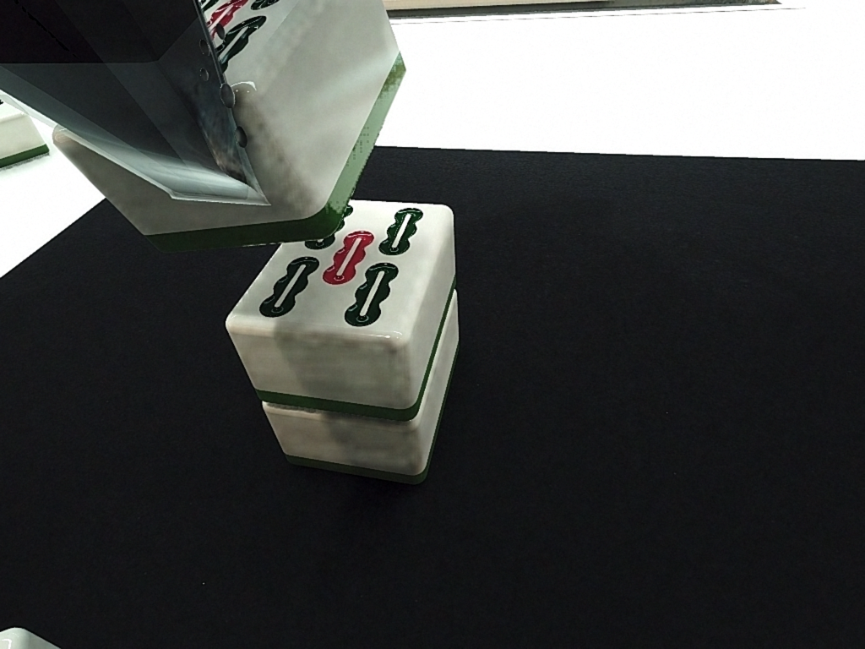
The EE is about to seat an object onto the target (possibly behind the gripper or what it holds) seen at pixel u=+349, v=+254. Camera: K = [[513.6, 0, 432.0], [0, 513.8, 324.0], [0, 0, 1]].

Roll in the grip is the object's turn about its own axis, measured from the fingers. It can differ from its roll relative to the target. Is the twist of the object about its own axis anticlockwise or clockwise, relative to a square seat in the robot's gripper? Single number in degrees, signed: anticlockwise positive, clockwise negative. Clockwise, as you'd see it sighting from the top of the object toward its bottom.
0

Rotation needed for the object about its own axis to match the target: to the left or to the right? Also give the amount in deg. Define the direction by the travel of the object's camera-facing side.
1 deg right

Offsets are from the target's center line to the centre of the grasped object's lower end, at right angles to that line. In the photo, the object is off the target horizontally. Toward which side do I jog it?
The right side

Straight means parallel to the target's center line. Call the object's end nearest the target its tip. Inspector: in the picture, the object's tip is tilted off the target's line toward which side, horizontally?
Right

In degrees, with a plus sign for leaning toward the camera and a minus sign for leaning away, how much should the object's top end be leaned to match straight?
-4°

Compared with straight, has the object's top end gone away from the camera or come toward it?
Toward

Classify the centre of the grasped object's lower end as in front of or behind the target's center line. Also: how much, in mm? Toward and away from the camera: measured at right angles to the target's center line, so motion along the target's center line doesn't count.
3 mm behind

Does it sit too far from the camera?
Yes.

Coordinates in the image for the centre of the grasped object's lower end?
[292, 156]

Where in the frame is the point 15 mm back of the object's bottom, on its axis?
[241, 72]

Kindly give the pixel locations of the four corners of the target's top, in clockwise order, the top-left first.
[316, 193], [455, 202], [398, 342], [216, 319]

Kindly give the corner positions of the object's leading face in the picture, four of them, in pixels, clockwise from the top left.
[264, 100], [412, 69], [335, 242], [155, 257]

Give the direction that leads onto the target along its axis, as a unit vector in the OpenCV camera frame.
[0.06, 0.73, 0.68]

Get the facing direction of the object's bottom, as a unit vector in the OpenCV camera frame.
[0.30, 0.59, 0.75]

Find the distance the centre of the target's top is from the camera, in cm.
10.2 cm

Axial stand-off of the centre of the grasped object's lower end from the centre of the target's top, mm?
20 mm

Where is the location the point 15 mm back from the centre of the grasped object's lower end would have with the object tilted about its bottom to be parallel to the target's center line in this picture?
[267, 61]

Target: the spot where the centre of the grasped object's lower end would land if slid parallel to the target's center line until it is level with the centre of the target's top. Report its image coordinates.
[317, 252]
